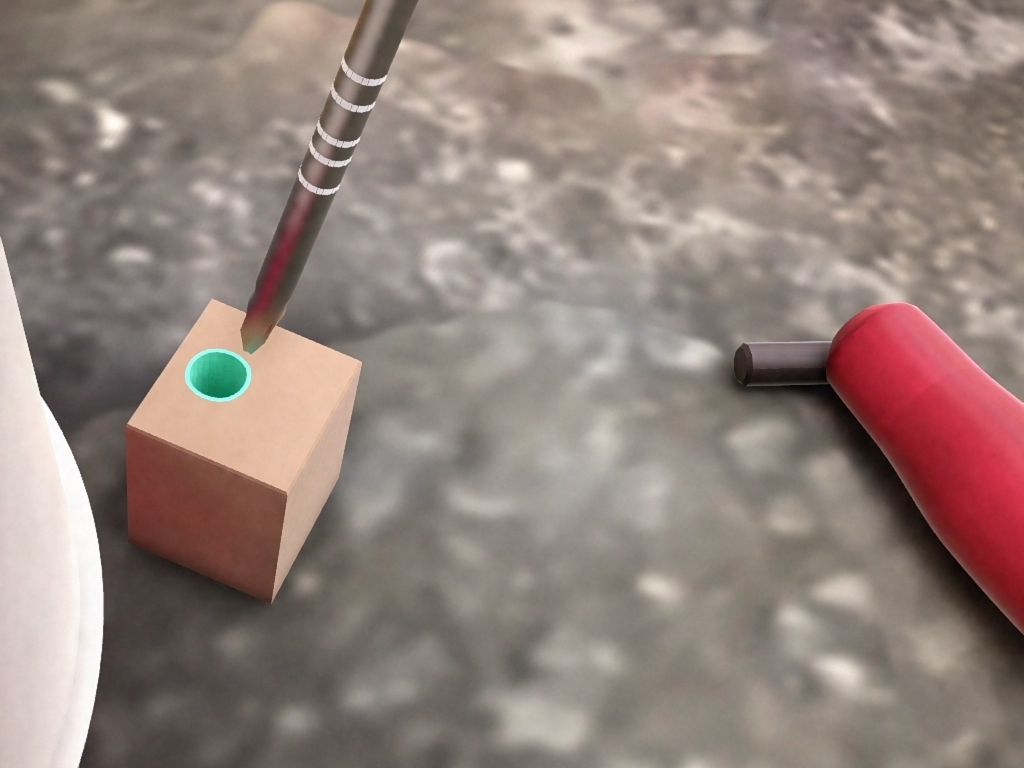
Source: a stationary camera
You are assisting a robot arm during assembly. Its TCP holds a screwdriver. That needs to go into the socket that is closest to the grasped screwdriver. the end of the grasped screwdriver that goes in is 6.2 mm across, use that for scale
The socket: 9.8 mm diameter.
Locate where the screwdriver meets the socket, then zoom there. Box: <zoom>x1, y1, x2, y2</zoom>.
<zoom>120, 210, 360, 450</zoom>
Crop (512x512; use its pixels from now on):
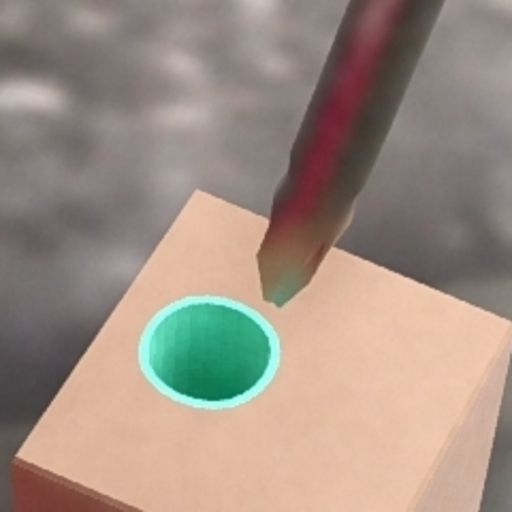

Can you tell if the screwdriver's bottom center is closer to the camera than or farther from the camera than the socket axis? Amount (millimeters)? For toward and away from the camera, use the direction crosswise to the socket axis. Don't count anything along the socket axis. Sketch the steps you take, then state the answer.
Bottom at [273, 302], socket at [209, 351]
Gap along the axis ≈ 9.4 mm
Pushed straight in, it lands at [267, 370]
Its miss has a component of 14.7 px closer to the camera
Scale that way ≈ 9.93 px/mm
Offset = 14.7 / 9.93 = 1.5 mm
=> Closer, 1.5 mm

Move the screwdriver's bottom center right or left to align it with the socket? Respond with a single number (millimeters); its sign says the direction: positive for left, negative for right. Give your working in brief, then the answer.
Bottom at [273, 302], socket at [209, 351]
Gap along the axis ≈ 9.4 mm
Pushed straight in, it lands at [267, 370]
Its miss has a component of 59.1 px right
Scale that way ≈ 12.45 px/mm
Offset = 59.1 / 12.45 = 4.7 mm
=> 4.7

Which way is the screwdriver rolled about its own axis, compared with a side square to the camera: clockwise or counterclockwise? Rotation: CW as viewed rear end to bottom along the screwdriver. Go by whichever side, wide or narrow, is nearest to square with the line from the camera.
Clockwise

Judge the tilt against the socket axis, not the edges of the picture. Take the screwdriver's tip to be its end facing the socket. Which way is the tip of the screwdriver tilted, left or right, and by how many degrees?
Left, 10 degrees

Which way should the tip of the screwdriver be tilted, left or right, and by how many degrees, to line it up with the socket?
Right, 10 degrees
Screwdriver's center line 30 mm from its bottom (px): [371, 63]
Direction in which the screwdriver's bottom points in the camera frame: [-0.38, 0.56, 0.74]
